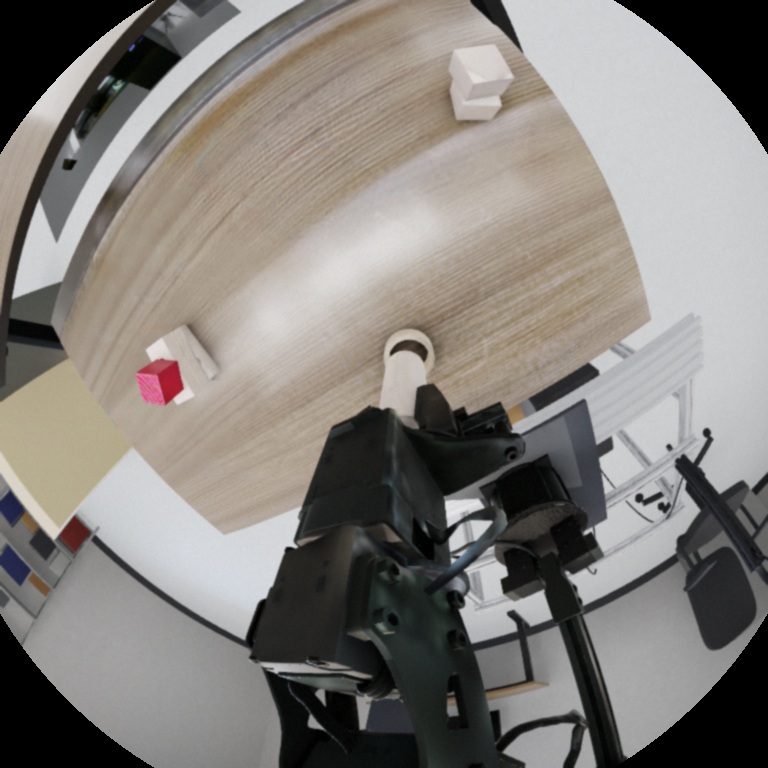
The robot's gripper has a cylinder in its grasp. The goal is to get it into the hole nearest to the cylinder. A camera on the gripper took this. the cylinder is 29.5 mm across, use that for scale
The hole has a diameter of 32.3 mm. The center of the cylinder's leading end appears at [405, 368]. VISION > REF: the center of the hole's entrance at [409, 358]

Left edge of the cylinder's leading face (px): [385, 369]
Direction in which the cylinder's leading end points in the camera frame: [0.07, -0.43, 0.90]
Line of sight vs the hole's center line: 21.6 degrees
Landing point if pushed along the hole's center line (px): [404, 361]
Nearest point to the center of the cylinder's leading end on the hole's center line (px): [409, 366]

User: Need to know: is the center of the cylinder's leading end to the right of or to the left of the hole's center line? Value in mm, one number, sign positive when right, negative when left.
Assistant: -3.6

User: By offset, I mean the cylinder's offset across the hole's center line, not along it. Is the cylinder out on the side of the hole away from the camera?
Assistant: Yes

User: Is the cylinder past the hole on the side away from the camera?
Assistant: Yes

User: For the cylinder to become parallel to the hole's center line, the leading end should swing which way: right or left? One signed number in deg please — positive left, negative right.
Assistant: 0.8

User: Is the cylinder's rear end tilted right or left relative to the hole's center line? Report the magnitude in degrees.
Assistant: 0.8 degrees left
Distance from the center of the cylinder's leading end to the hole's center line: 4.2 mm
